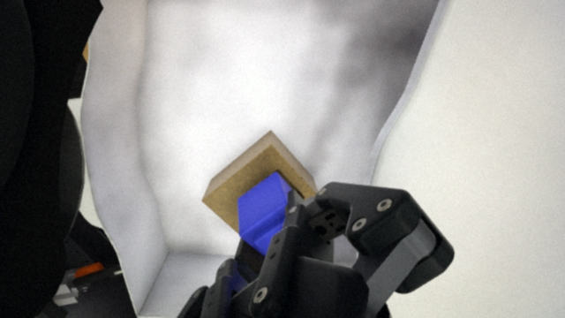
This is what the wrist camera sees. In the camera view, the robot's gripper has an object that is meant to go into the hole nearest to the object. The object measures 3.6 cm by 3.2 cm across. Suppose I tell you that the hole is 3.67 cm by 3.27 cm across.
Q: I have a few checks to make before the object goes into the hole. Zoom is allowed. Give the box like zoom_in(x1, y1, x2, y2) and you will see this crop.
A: zoom_in(210, 120, 360, 270)
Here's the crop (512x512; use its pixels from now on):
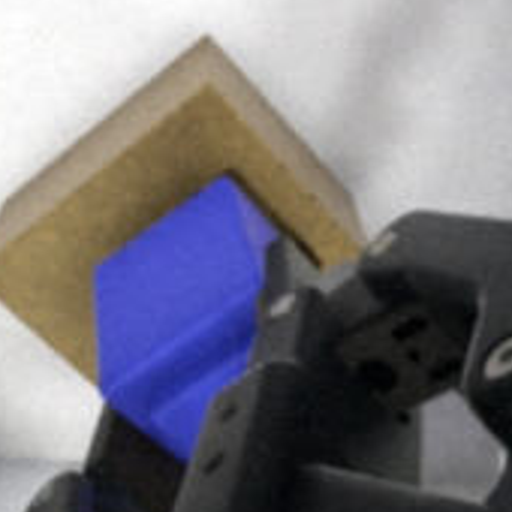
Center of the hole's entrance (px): (216, 264)
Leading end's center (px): (201, 266)
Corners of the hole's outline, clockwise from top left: (105, 263), (231, 164), (325, 264), (201, 356)
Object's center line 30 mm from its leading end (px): (221, 357)
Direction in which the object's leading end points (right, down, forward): [-0.17, -0.45, 0.88]
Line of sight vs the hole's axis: 30°
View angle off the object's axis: 36°
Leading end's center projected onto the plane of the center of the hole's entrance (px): (201, 254)
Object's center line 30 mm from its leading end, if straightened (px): (201, 346)
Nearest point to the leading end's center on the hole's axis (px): (216, 275)

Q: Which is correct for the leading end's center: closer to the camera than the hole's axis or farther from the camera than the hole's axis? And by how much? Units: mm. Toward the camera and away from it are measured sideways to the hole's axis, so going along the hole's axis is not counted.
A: Closer, 3 mm

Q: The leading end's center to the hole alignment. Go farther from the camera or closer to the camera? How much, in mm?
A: Farther, 3 mm

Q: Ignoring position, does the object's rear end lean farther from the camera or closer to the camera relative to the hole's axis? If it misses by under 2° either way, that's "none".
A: Farther

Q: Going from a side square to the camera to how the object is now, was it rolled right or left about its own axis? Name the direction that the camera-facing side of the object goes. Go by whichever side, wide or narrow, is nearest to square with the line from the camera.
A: Left

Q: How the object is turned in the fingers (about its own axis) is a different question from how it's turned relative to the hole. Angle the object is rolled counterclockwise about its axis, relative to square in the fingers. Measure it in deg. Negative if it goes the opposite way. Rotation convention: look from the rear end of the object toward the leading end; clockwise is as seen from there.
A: -4

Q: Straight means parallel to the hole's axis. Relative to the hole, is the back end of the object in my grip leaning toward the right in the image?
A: Yes

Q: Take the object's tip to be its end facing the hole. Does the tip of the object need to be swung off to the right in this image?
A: Yes.

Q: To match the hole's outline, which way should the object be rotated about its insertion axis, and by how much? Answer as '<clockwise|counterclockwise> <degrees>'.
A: counterclockwise 4
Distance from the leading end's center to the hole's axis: 4 mm
